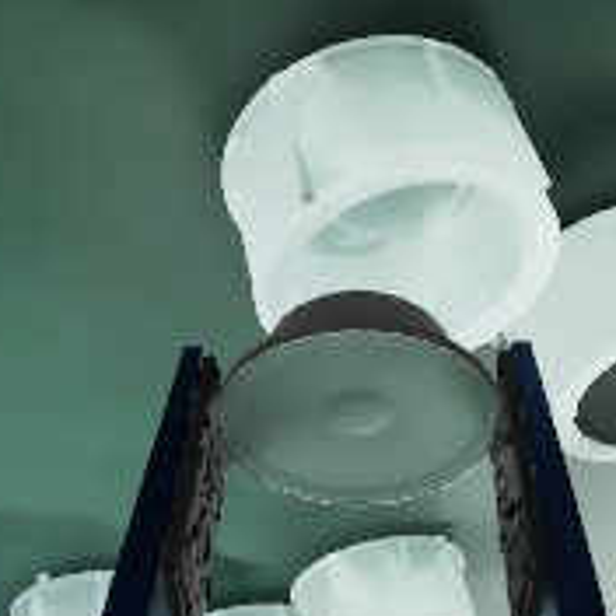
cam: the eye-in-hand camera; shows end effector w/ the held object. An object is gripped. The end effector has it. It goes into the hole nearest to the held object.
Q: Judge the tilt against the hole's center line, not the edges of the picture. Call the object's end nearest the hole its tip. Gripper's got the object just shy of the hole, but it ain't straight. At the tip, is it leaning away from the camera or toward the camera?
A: Away
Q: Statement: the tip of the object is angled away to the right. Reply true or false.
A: true
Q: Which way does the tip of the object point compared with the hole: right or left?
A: Right
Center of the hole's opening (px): (411, 278)
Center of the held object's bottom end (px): (358, 345)
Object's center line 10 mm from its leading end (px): (358, 386)
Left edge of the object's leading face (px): (274, 358)
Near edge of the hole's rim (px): (389, 192)
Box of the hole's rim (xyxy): [289, 185, 530, 358]
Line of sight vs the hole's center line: 50 deg
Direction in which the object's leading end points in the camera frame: [0.05, -0.68, 0.74]
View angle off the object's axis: 48 deg
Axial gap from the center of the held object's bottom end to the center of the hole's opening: 12.0 mm
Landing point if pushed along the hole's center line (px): (345, 299)
